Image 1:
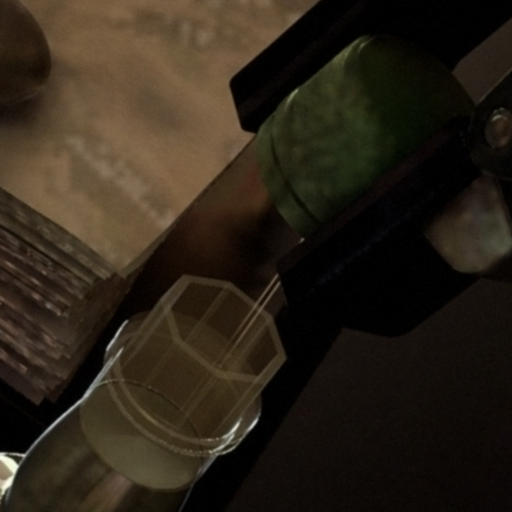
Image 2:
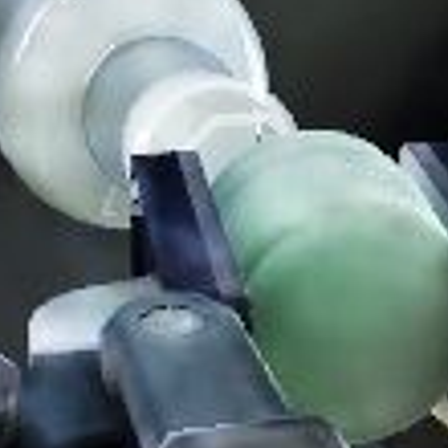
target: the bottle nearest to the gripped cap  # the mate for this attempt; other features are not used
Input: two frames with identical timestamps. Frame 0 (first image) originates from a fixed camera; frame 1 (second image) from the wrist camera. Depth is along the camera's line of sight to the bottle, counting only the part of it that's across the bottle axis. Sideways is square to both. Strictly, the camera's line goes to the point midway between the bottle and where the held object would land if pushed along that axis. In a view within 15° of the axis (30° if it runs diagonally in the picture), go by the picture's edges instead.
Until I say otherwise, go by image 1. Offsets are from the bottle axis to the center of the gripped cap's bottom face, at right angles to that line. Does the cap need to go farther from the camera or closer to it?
Farther from the camera, by 4 mm.
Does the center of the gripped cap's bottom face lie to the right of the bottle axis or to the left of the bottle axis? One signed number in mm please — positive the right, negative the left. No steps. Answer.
0
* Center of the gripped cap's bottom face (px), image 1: (326, 189)
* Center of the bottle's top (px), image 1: (223, 328)
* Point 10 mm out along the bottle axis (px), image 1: (257, 284)
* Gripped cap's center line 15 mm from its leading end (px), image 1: (398, 128)
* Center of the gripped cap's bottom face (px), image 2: (306, 239)
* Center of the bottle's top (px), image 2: (242, 187)
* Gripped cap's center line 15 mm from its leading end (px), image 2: (339, 305)
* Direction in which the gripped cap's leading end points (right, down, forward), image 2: [-0.07, -0.18, 0.98]
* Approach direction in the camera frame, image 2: [-0.19, -0.04, 0.98]
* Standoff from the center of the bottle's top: 33 mm
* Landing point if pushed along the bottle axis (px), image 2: (222, 165)
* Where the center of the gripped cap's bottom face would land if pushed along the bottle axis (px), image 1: (211, 340)
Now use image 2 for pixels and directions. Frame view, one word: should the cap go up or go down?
down
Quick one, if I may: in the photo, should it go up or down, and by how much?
Down, 3 mm
